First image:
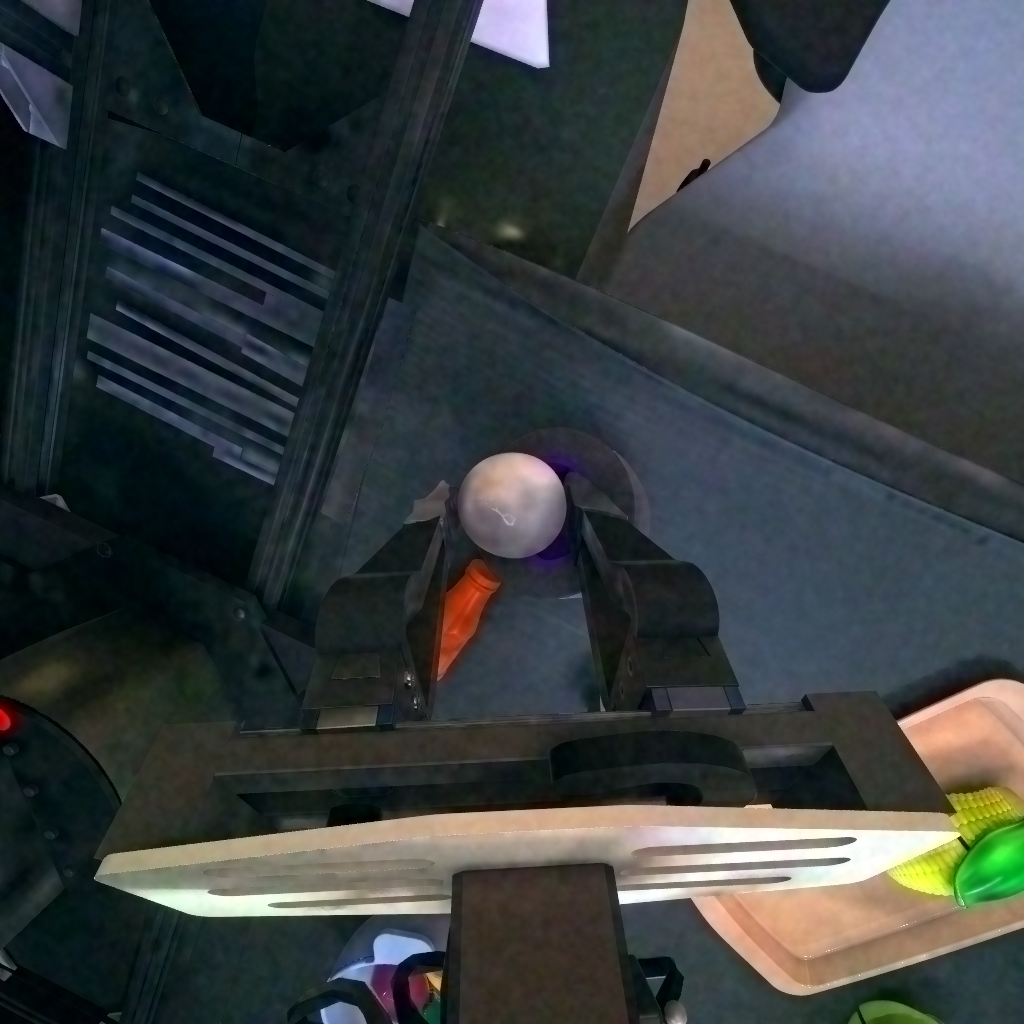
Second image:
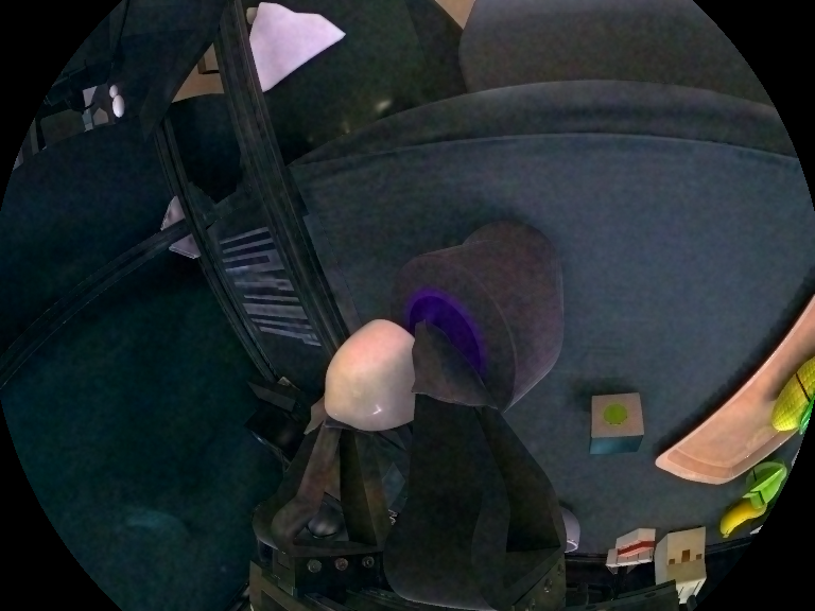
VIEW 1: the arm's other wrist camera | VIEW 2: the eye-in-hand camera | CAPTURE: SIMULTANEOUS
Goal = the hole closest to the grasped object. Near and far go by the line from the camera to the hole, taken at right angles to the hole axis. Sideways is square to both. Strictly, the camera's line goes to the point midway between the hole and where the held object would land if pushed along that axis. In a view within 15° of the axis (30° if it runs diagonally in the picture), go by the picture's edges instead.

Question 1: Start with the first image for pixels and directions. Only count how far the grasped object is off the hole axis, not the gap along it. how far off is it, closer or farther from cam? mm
farther, 4.1 mm

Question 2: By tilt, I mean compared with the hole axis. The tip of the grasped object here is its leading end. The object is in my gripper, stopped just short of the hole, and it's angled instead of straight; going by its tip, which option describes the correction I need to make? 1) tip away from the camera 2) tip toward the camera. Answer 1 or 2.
2

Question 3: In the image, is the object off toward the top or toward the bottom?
Bottom

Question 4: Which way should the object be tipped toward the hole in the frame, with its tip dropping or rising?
dropping
